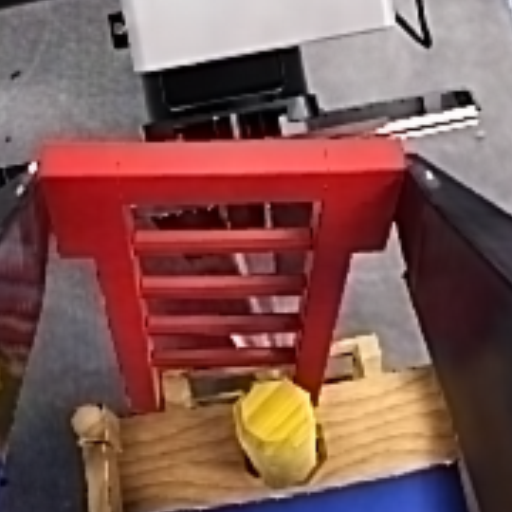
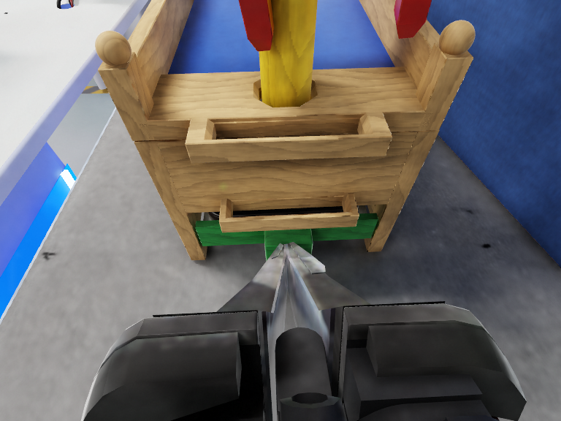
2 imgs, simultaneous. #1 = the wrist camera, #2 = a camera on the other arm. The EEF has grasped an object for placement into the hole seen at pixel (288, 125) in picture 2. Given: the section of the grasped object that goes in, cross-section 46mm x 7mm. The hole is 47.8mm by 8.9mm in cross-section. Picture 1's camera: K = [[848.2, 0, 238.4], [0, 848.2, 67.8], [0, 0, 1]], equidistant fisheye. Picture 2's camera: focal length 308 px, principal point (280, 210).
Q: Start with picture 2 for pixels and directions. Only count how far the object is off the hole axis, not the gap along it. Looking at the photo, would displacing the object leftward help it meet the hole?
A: Yes

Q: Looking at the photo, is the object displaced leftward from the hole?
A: No

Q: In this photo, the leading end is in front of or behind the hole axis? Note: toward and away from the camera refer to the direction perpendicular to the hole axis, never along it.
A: behind

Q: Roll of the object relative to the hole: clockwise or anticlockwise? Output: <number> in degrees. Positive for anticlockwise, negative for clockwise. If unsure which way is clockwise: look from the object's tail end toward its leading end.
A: -6

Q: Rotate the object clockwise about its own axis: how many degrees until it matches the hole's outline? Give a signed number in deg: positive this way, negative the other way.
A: -6

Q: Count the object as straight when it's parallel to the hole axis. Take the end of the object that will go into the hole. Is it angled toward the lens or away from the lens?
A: Away from the lens

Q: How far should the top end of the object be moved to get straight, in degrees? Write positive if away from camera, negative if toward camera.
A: +10°

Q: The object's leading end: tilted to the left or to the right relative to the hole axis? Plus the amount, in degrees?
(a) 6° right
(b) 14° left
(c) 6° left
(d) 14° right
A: a

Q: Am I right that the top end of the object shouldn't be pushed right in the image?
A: No
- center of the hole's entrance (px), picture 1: (271, 377)
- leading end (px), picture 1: (223, 405)
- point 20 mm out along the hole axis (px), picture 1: (267, 359)
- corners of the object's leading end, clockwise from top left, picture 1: (137, 398), (309, 394), (310, 411), (137, 415)
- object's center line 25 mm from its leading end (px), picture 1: (223, 364)
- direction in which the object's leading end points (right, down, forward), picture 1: [-0.01, 0.71, 0.71]
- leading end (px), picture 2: (332, 41)
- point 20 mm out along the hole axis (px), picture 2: (288, 61)
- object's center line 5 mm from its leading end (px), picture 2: (332, 23)
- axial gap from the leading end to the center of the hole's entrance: 20.1 mm
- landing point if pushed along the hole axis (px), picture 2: (325, 104)
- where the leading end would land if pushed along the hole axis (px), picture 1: (231, 420)

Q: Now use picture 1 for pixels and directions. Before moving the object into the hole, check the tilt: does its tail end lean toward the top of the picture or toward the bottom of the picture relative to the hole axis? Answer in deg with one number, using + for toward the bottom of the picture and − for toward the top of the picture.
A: -10

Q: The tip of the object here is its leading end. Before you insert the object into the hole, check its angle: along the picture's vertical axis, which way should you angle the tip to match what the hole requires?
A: Up

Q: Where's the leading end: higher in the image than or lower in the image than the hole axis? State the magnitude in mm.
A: 12.2 mm lower
